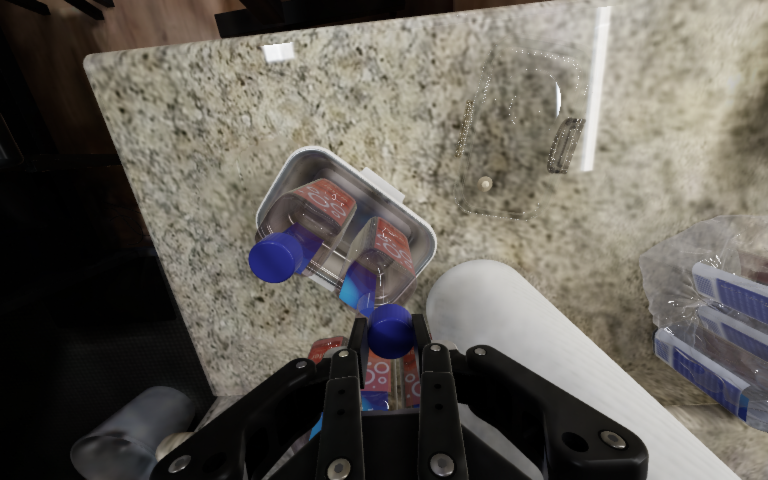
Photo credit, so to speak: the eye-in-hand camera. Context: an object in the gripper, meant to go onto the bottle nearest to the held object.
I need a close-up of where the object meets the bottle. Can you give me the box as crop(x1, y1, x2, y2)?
crop(340, 270, 450, 380)
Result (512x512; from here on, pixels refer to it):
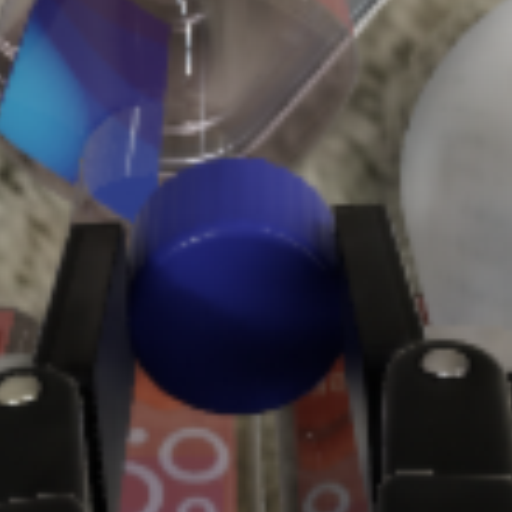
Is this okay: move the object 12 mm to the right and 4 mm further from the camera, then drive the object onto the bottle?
No. That move goes the wrong way. Swing the object's rear end 3° further from the camera, pivoting on its leading end. Move the object 12 mm to the left and 4 mm further from the camera. Then push it straight on.
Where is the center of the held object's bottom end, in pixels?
(234, 253)
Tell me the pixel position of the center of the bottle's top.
(151, 247)
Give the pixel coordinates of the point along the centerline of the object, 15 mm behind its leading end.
(236, 318)
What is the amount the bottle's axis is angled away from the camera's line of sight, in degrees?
36°
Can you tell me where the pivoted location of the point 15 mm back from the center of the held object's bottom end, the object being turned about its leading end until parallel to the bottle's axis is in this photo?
(236, 323)
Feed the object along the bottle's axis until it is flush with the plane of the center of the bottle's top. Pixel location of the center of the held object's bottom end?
(234, 228)
